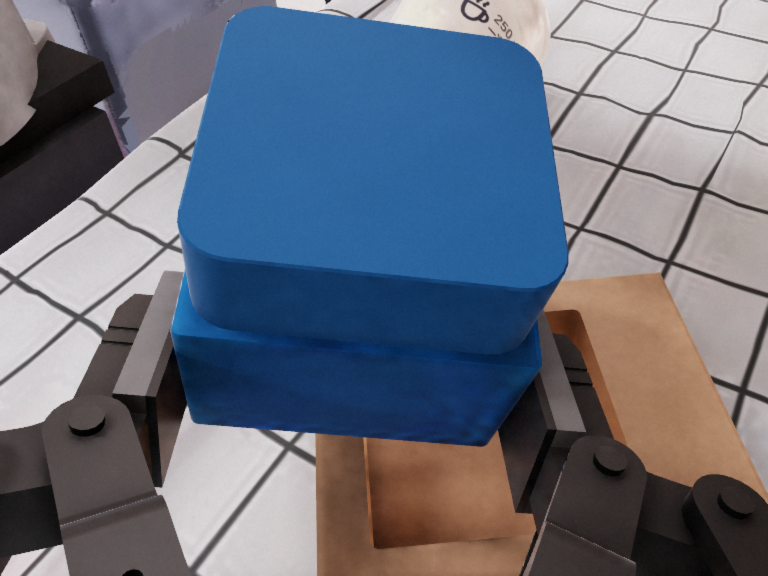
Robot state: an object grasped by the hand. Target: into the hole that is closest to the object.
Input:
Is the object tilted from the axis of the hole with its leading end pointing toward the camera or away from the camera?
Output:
Away

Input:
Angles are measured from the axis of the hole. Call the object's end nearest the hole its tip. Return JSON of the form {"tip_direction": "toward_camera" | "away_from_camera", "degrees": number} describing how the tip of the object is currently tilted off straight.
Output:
{"tip_direction": "away_from_camera", "degrees": 8.9}

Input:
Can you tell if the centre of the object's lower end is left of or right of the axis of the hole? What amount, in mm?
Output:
Left, 33 mm

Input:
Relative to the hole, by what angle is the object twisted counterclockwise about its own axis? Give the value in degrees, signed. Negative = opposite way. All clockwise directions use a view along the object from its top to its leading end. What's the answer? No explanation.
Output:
-5.8

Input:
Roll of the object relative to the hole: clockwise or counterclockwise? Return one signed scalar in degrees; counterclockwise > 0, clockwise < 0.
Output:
-5.8

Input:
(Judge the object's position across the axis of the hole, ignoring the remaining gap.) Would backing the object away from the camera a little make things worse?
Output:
Yes

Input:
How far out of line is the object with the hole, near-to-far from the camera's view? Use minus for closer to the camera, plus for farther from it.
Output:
+9 mm

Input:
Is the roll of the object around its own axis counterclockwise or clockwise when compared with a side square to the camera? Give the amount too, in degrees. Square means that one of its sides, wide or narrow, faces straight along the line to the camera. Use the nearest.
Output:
Counterclockwise, 5.5 deg

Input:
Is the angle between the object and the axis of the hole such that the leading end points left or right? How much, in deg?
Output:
Left, 10.7 deg
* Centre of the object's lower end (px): x=350, y=308
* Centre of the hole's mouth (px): x=487, y=414
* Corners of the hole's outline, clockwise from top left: x=356, y=329, x=578, y=308, x=654, y=522, x=370, y=550
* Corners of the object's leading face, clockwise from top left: x=234, y=192, x=476, y=219, x=489, y=448, x=188, y=423
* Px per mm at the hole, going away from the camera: 3.3
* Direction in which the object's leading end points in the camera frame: [-0.13, 0.55, 0.82]
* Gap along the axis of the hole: 32 mm
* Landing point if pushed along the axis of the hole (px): x=360, y=386
